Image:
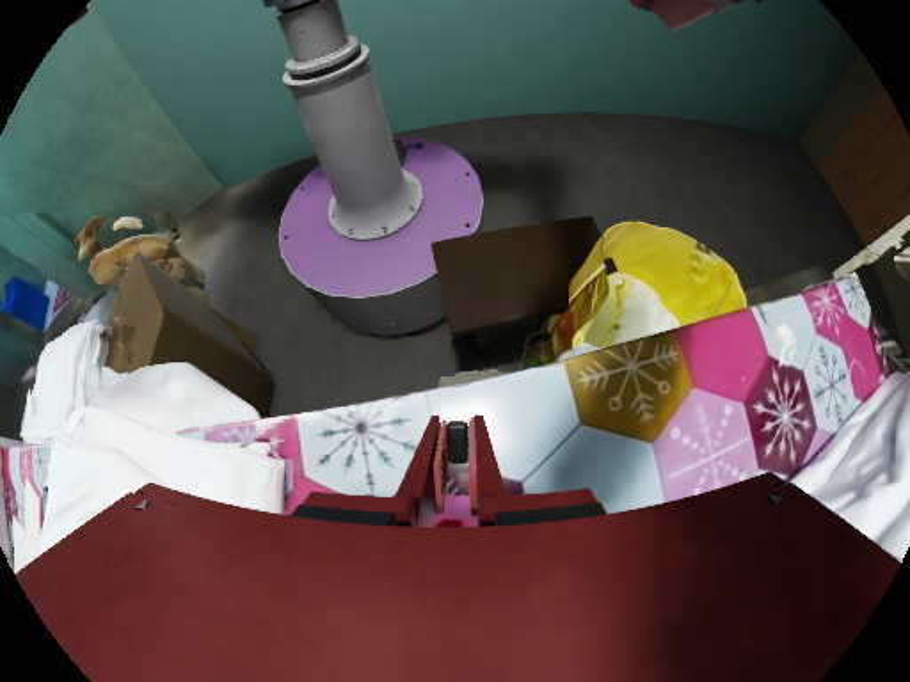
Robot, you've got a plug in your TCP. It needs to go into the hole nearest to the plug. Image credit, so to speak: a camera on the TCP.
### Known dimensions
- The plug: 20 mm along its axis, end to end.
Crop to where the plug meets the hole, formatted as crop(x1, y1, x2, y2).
crop(380, 400, 560, 580)
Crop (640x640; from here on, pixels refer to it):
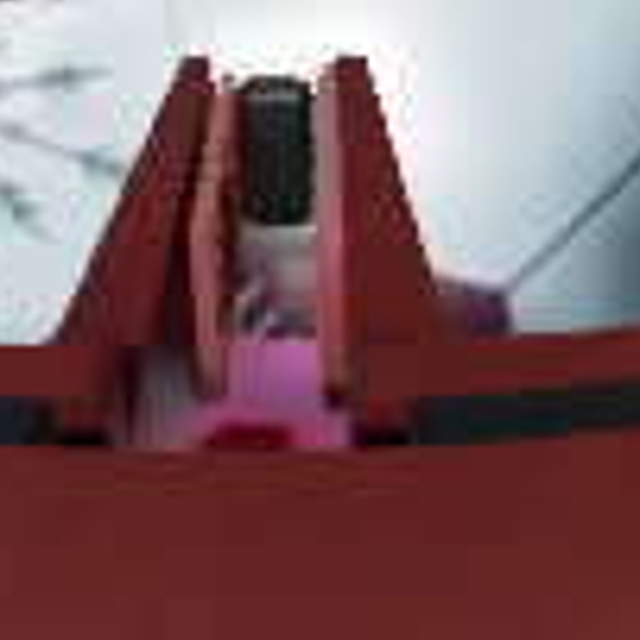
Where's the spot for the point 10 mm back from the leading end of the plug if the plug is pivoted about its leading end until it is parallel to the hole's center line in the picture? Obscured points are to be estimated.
(276, 151)
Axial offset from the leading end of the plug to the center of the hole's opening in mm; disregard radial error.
37.5 mm
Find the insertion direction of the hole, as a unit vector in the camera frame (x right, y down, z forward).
[0.04, 0.99, 0.10]
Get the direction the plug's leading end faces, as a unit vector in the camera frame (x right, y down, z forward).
[0.04, 0.99, 0.11]
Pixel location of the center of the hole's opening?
(253, 445)
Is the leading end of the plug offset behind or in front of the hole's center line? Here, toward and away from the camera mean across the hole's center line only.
In front
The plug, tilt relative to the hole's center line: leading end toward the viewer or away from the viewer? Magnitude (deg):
0.8 degrees away
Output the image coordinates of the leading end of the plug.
(279, 223)
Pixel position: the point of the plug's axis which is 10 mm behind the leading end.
(276, 151)
